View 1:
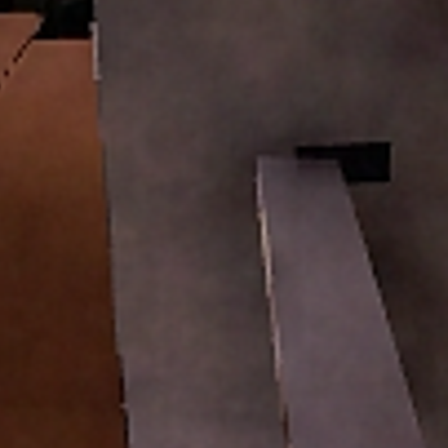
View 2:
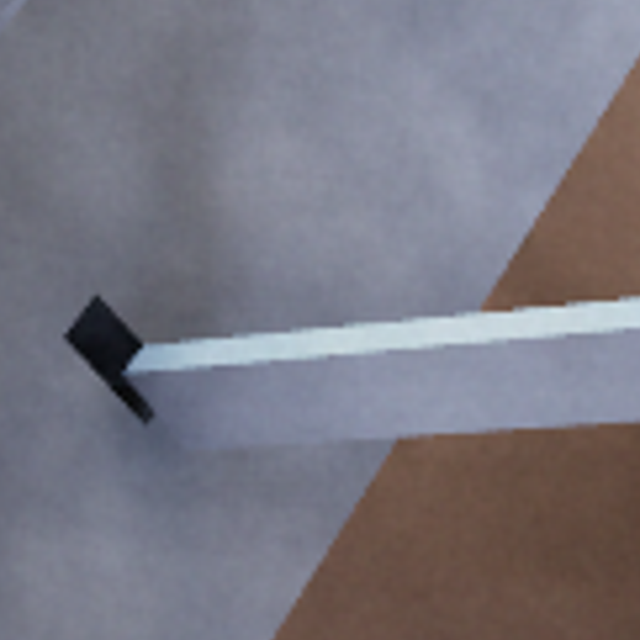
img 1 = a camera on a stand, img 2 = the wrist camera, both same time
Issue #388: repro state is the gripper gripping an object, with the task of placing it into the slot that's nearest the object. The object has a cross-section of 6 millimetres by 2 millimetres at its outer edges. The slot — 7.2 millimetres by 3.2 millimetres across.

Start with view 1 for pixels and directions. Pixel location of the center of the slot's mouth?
(343, 164)

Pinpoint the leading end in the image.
(297, 170)

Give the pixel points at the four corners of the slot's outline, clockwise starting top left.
(295, 146), (390, 142), (390, 182), (295, 185)

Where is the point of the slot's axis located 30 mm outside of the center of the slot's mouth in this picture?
(405, 378)

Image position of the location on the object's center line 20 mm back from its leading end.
(321, 290)

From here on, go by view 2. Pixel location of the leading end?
(165, 398)

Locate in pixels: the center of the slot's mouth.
(121, 360)

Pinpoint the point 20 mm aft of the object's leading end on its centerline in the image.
(413, 378)

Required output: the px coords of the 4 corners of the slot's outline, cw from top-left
(96, 293), (177, 381), (146, 426), (63, 337)

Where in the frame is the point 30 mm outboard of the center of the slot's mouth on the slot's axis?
(511, 317)

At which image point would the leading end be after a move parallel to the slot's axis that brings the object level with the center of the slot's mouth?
(163, 399)

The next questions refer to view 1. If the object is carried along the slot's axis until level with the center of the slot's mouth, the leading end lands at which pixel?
(296, 169)

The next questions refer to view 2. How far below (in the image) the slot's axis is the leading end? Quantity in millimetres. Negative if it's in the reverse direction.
+2

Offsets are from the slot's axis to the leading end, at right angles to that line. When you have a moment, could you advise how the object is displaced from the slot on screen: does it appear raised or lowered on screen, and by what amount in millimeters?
Lowered, 2 mm

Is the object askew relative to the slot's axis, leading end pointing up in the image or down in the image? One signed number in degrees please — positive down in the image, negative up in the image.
-1

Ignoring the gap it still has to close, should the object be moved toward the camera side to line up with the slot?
Yes

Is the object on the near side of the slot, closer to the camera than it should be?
No

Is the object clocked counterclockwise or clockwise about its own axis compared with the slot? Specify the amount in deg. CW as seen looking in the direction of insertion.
3° clockwise
